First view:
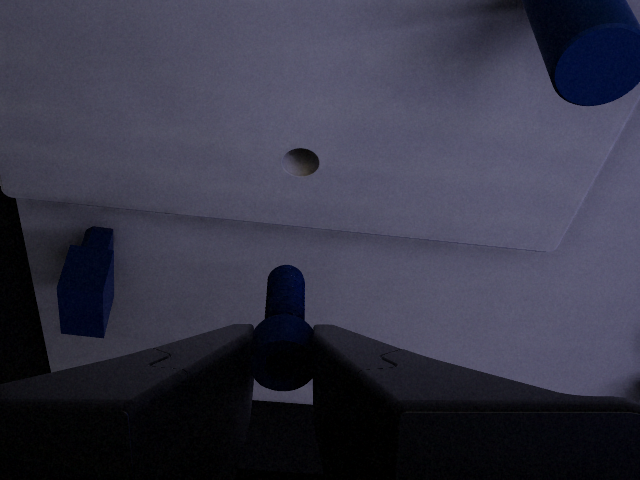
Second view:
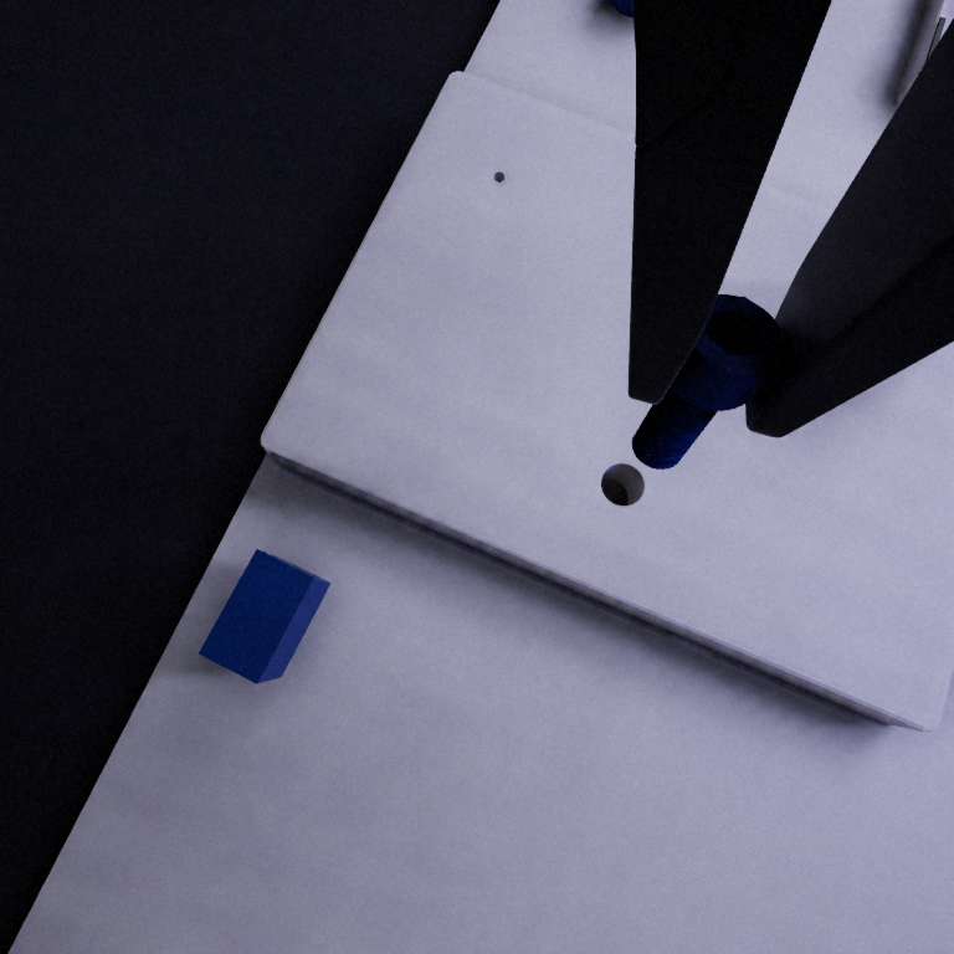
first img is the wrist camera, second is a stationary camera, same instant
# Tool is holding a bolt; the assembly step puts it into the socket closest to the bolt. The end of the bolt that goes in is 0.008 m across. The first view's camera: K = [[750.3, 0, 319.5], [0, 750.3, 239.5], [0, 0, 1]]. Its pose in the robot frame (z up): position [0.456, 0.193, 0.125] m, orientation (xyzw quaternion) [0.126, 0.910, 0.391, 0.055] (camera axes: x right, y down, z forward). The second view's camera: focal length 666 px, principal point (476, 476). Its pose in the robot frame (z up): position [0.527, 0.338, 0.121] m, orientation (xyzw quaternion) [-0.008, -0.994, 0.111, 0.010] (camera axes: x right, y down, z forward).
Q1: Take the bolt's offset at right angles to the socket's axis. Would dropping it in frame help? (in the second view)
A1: No

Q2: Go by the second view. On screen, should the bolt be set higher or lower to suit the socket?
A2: higher
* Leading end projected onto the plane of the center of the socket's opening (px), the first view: (290, 171)
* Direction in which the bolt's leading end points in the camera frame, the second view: [-0.10, 0.46, 0.88]
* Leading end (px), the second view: (656, 449)

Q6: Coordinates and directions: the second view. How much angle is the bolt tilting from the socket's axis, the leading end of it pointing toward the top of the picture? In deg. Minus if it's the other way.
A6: -15

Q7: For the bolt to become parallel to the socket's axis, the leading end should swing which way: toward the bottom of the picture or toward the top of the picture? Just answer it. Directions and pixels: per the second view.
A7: Up
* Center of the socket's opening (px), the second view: (622, 484)
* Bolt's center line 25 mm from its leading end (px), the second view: (723, 350)
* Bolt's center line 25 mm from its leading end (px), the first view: (283, 354)

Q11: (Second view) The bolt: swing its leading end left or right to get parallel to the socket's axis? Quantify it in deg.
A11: Right, 5 degrees

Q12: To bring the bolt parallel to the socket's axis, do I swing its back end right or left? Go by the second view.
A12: Left
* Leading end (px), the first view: (286, 280)
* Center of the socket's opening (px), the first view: (300, 162)
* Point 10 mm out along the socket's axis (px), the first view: (299, 190)
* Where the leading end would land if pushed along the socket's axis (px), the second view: (608, 493)
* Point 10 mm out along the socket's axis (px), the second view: (634, 474)

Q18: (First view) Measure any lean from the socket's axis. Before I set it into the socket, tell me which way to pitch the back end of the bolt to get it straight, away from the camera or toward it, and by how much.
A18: Away from the camera by 15°

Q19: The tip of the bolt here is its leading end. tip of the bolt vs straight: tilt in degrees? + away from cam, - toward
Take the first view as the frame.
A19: +15°
